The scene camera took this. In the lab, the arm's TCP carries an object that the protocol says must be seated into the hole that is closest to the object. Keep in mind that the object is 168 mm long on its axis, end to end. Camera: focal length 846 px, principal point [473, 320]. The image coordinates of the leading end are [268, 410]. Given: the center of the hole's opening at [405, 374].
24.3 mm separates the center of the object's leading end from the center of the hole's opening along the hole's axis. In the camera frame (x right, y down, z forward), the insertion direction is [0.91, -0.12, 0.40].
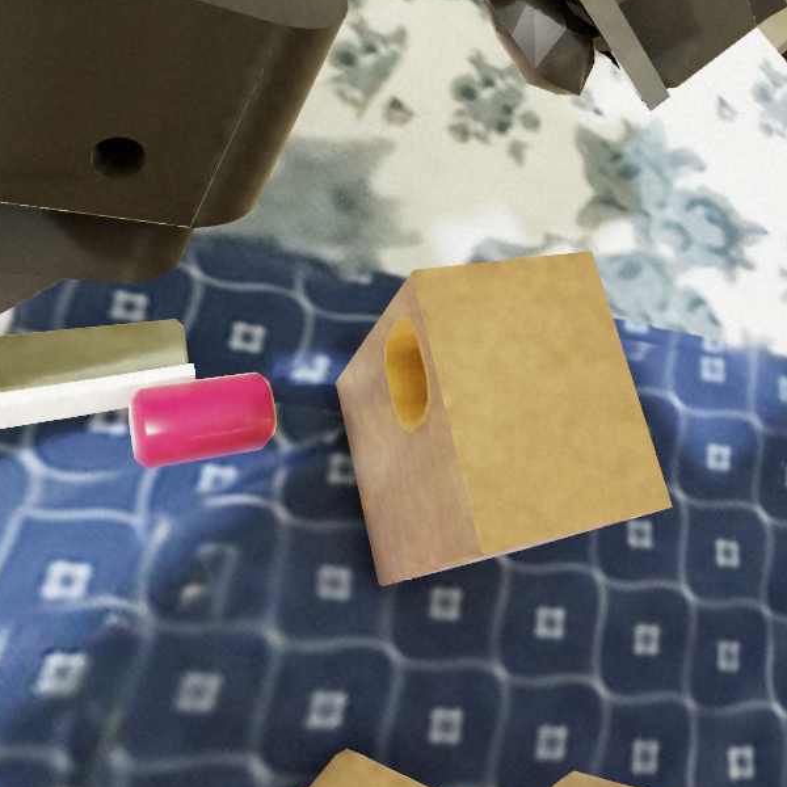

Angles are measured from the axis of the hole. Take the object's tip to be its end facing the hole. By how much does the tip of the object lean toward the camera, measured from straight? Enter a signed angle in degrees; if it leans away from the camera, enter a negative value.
-3.1°
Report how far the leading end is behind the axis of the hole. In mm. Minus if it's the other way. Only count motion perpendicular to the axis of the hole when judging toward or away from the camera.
-2
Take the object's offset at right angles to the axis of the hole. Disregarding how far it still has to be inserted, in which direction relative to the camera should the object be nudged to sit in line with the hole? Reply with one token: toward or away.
away
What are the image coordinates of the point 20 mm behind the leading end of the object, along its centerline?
[133, 428]
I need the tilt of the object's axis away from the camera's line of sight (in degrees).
77.6°
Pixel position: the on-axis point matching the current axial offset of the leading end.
[264, 397]
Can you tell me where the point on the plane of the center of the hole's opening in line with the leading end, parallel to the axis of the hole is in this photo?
[411, 386]
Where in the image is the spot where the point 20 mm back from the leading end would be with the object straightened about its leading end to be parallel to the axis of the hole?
[134, 432]
